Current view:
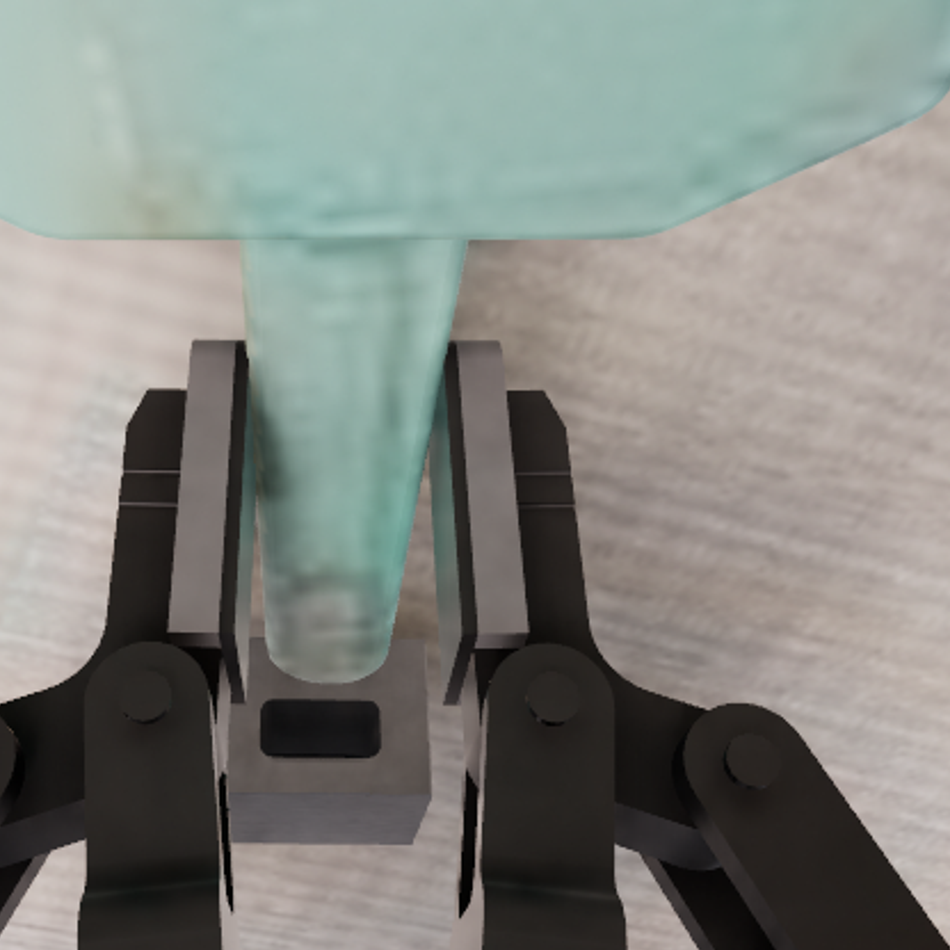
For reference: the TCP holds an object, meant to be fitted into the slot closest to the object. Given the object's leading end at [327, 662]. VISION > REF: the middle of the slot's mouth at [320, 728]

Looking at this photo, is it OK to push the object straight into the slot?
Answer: Not yet. Swing the object's back end 14° toward the viewer, pivoting on its leading end. Then push it straight in.
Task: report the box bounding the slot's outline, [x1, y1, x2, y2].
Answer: [259, 699, 381, 758]
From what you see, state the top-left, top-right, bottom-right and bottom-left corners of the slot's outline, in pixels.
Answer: [260, 699], [379, 700], [381, 758], [259, 757]
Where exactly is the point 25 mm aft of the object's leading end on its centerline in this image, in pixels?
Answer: [333, 555]
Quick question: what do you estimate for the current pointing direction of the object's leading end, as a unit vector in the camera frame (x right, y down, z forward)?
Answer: [-0.03, 0.68, 0.73]
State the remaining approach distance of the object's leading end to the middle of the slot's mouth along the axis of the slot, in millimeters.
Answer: 31 mm
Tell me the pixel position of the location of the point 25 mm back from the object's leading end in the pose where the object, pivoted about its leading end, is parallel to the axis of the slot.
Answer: [335, 594]
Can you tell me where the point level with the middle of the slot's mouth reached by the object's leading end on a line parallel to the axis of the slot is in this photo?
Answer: [320, 727]
